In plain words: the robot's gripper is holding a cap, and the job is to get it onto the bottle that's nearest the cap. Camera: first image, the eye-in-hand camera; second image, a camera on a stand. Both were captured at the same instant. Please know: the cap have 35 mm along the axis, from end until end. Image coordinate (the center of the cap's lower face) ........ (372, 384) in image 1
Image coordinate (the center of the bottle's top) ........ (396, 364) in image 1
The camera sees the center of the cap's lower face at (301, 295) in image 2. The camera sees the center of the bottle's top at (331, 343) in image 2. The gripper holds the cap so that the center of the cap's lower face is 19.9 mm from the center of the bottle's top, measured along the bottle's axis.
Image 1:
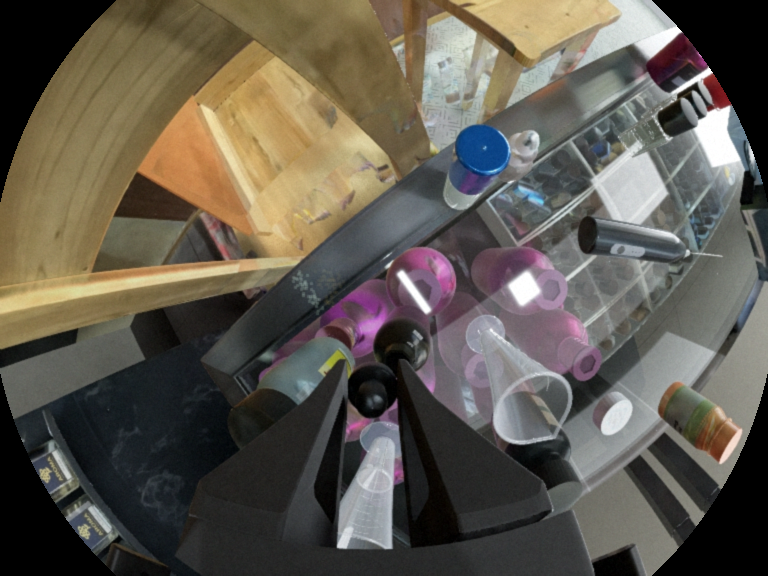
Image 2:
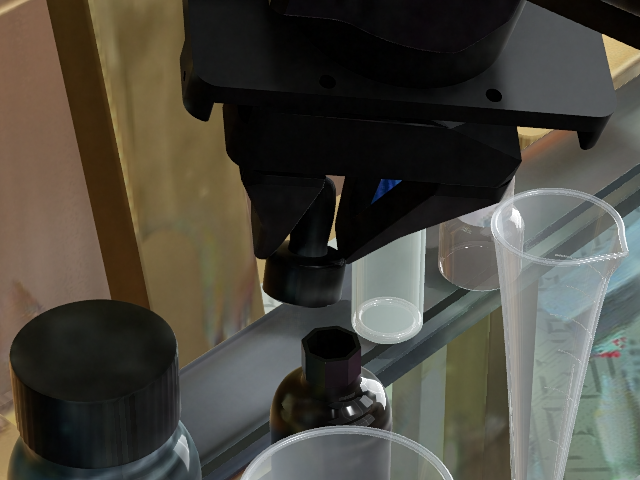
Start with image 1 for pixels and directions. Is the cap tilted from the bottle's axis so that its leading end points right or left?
Left
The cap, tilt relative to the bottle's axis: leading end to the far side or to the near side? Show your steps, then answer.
Leading end at (372, 384)
30 mm back along its center line: (371, 403)
If it were straight, that would be at (356, 420)
The difference has a component of 18.9 px to the near side
At about 2.19 px/mm, that's 18.9 / 2.19 = 8.6 mm
Its rear end leans asin(8.6 / 30) = 17° that way, so its leading end points to the far side
Final answer: Far side
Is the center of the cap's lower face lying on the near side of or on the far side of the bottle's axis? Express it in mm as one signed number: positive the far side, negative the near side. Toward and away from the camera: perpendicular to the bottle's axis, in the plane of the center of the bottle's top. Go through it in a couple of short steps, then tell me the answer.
Image 1: leading end at (372, 384), bottle at (396, 364)
Image 2: leading end at (301, 295), bottle at (331, 343)
Let g be the gap along the axis, d the offset away from image 1's camera, and s the offset to the right in image 1
s ≈ -7.7 mm
In image 1 it looks 12.0 mm out along the axis: 0.41 g + 0.91 d + 0.06 s = 12.0
In image 2 it looks 13.4 mm out along the axis: 0.79 g - 0.61 d - 0.08 s = 13.4
Solving: g = 19.9 mm, d = 4.8 mm
Final answer: +4.8
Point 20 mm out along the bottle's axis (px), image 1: (391, 381)
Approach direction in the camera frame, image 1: [0.16, -0.13, 0.98]
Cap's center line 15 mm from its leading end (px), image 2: (308, 244)
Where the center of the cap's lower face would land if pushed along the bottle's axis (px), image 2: (301, 351)
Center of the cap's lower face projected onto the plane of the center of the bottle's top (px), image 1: (380, 367)
